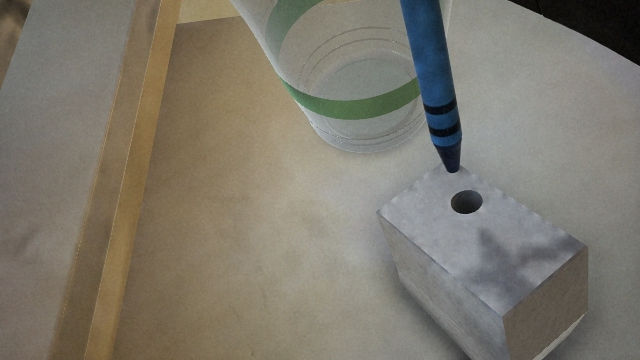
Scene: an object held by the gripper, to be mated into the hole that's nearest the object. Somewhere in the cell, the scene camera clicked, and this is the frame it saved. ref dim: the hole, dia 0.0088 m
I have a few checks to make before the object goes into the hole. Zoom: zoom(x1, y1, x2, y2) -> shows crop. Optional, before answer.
zoom(360, 90, 530, 260)
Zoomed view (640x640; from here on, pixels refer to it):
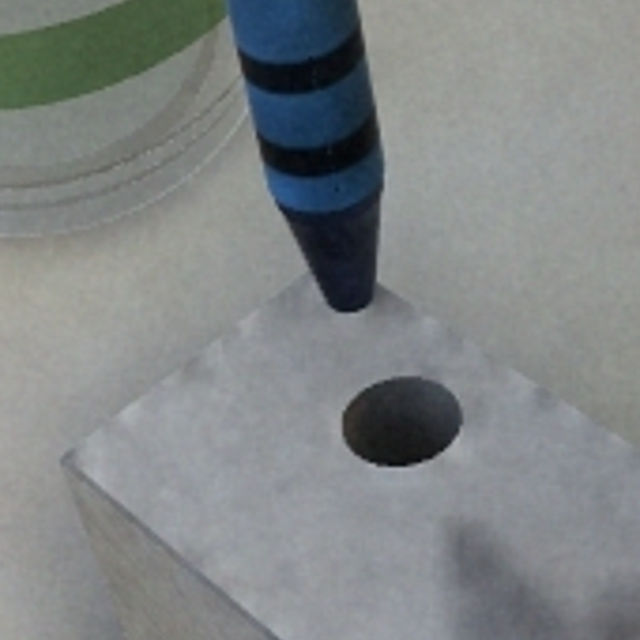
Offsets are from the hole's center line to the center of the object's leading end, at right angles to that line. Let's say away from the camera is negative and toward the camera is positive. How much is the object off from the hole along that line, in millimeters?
-2.0 mm
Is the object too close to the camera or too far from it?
Too far
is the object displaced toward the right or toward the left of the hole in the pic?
toward the left
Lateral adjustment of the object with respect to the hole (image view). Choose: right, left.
Right
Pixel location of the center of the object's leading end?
(351,298)
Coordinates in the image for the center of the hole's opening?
(401,421)
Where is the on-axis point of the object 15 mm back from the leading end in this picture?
(320,144)
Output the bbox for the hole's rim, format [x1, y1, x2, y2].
[341, 377, 462, 466]
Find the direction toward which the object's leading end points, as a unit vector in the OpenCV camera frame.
[0.30, 0.67, 0.68]
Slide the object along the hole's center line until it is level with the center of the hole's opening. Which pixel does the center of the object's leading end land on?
(375,405)
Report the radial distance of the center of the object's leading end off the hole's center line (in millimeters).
2.6
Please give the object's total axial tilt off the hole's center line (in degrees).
1.2
